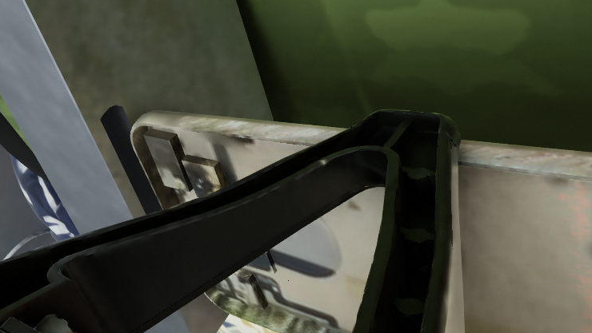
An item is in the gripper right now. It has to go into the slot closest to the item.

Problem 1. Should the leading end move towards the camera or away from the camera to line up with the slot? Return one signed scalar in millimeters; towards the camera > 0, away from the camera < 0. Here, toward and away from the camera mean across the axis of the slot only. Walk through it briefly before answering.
Leading end at (173, 213), slot at (156, 209)
Gap along the axis ≈ 3.9 mm
Pushed straight in, it lands at (162, 210)
Its miss has a component of 5.6 px away from the camera
Scale that way ≈ 2.43 px/mm
Offset = 5.6 / 2.43 = 2.3 mm
Answer: 2.3
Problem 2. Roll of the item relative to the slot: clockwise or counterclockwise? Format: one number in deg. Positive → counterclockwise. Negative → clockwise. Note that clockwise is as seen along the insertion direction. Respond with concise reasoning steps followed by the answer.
Across its leading end, its midline runs from (165, 220) to (180, 205)
Matched to the slot, that would run from (166, 220) to (179, 205)
So it's rolled about 2° clockwise
Answer: -2
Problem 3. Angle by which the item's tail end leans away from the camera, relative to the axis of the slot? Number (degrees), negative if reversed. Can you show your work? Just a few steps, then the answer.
If it were straight, the item would be seen about 51° from end-on
It's seen about 46° from end-on
Its tail end leans 51 - 46 = 5° towards the camera, so its leading end points away from the camera
Answer: -5
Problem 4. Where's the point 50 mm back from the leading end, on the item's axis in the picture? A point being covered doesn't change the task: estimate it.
(339, 256)
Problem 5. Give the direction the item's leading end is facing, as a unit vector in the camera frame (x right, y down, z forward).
[-0.71, -0.07, 0.70]
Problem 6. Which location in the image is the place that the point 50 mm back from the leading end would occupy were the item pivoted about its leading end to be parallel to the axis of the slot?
(347, 258)
